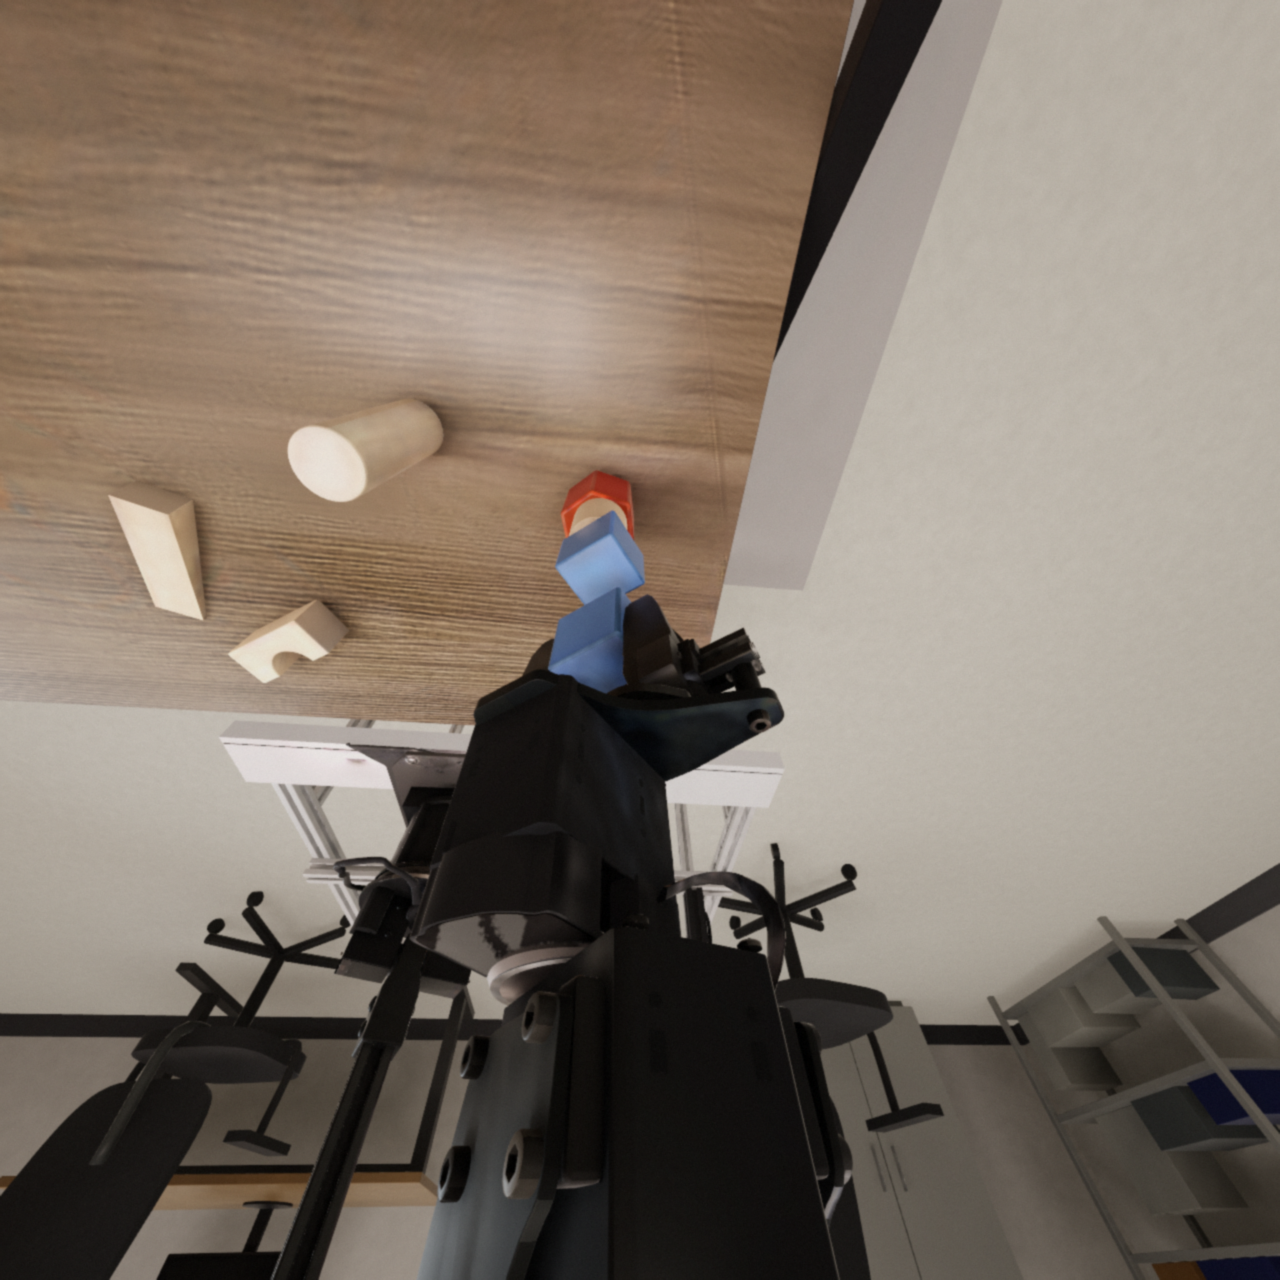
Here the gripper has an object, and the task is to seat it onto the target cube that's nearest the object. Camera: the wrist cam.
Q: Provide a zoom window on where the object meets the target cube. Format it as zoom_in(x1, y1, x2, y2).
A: zoom_in(490, 480, 730, 720)
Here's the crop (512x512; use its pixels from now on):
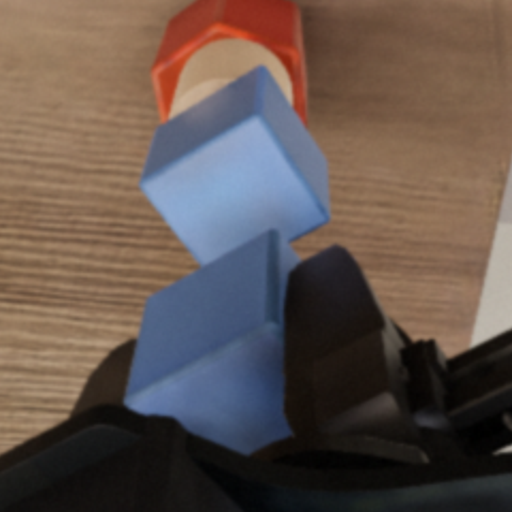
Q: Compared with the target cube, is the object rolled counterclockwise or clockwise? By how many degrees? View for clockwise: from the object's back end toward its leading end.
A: counterclockwise, 1.1°
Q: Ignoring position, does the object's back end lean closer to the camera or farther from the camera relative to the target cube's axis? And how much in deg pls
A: farther, 1.3°
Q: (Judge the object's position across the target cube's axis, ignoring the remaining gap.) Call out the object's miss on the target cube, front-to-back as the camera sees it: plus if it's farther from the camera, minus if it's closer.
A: +8.9 mm
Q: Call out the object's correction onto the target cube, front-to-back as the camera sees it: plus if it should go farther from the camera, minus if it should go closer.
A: -8.9 mm
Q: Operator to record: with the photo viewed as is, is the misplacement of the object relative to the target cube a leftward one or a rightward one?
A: Rightward
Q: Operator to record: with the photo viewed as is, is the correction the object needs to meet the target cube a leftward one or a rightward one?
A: Leftward
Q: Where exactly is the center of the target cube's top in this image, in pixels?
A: (235, 203)
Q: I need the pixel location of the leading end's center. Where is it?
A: (253, 317)
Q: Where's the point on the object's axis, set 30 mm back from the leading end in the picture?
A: (247, 423)
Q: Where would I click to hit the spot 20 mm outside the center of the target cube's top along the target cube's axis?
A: (229, 252)
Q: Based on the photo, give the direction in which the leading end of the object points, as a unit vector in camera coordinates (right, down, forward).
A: [-0.02, -0.59, 0.81]
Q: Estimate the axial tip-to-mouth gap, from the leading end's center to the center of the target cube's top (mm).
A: 27.7 mm
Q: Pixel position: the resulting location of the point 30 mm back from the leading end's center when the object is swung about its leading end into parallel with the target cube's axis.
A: (246, 420)
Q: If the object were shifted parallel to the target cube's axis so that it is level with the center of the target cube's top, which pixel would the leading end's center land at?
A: (258, 244)
